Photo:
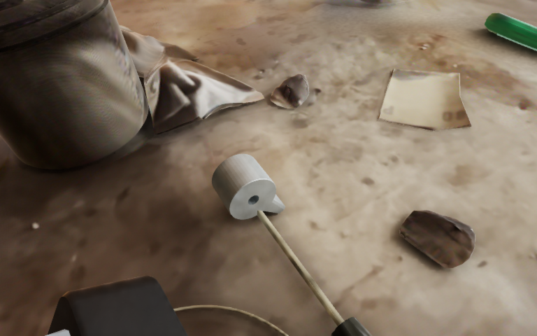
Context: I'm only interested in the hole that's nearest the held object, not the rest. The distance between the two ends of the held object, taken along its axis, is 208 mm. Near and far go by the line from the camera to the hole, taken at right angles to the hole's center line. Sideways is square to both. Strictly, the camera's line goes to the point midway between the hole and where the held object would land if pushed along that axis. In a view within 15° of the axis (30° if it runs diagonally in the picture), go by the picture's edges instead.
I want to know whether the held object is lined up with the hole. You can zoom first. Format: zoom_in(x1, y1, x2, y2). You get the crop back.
zoom_in(210, 160, 310, 260)
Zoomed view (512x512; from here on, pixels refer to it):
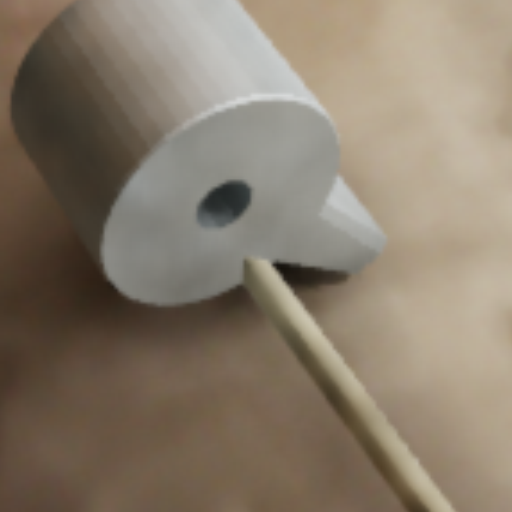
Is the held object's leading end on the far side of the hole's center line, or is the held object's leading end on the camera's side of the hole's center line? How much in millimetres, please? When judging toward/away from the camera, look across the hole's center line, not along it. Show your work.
Leading end at [244, 256], hole at [224, 205]
Gap along the axis ≈ 2.8 mm
Pushed straight in, it lands at [232, 239]
Its miss has a component of 33.0 px away from the camera
Scale that way ≈ 5.1 px/mm
Offset = 33.0 / 5.1 = 6.5 mm
=> Far side, 6.5 mm
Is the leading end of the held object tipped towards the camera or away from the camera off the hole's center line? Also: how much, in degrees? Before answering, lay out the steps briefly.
If it were straight, the held object would be seen about 55° from end-on
It's seen about 55° from end-on
Its rear end leans 55 - 55 = 0°
=> 0°
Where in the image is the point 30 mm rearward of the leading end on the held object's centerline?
[382, 446]
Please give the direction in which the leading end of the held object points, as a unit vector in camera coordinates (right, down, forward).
[-0.51, -0.59, 0.63]
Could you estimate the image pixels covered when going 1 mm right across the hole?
8.8
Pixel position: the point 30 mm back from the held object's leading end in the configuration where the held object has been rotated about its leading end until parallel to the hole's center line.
[380, 449]
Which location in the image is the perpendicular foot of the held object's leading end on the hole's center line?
[235, 221]
